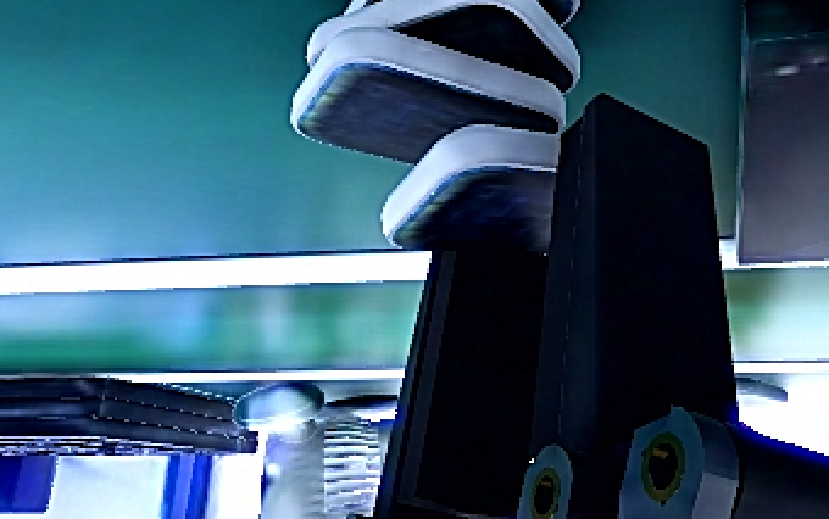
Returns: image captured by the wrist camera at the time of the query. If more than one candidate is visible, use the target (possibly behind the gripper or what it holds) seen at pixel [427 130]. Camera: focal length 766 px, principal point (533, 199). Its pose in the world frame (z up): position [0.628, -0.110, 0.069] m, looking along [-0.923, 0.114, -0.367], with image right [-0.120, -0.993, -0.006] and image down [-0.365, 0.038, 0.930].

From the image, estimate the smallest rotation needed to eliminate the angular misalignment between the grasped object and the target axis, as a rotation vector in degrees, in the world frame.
[-10, 0, 0]

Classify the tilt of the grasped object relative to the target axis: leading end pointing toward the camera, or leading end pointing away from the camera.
away

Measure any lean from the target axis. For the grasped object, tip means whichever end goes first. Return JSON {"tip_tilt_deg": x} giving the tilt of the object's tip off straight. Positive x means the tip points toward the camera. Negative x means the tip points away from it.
{"tip_tilt_deg": -3}

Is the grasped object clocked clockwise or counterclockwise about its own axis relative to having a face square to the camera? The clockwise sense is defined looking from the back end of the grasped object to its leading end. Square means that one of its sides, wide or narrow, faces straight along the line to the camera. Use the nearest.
clockwise

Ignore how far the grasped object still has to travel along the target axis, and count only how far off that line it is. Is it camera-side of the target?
Yes.

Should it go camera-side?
No.

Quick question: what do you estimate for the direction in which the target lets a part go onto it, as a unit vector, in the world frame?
[0.00, 0.00, -1.00]
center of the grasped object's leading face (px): (520, 167)
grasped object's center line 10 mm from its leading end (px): (529, 215)
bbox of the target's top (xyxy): [293, 63, 560, 179]
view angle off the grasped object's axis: 65 degrees
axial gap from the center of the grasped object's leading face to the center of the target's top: 8.4 mm
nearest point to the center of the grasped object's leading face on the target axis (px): (425, 169)
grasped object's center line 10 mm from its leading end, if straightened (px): (519, 217)
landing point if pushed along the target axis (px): (521, 128)
